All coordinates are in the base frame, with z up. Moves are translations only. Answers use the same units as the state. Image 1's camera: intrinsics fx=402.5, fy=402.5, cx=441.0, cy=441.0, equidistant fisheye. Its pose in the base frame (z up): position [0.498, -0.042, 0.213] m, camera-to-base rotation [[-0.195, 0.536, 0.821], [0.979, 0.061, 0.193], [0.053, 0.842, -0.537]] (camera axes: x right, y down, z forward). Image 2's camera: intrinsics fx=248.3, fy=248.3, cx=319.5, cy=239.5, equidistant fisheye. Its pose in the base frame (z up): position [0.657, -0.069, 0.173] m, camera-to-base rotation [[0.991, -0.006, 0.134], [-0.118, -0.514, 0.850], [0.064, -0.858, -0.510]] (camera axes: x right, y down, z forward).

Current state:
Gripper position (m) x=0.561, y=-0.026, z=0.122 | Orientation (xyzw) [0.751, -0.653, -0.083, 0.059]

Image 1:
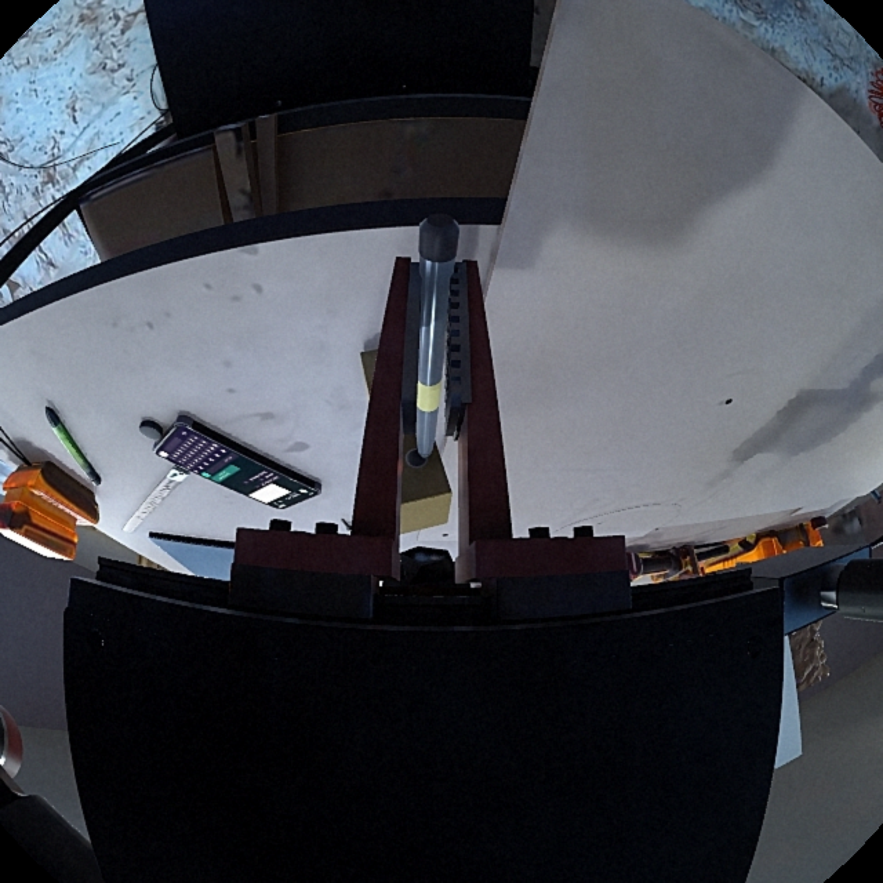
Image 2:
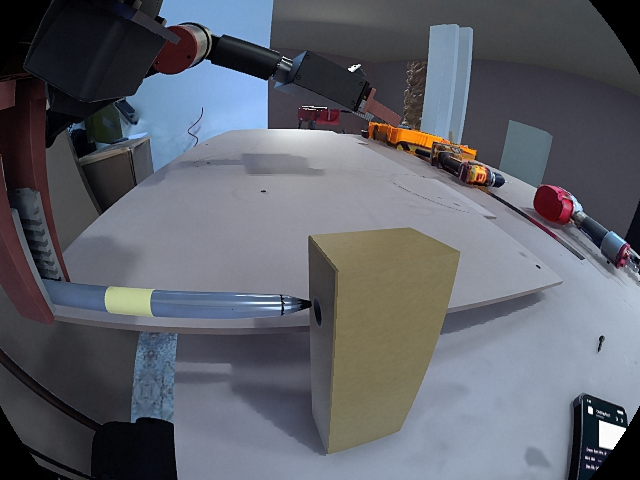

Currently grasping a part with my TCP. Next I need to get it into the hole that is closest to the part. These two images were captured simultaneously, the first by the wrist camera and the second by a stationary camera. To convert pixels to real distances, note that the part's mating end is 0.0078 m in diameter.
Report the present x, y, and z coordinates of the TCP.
x=0.561, y=-0.026, z=0.122
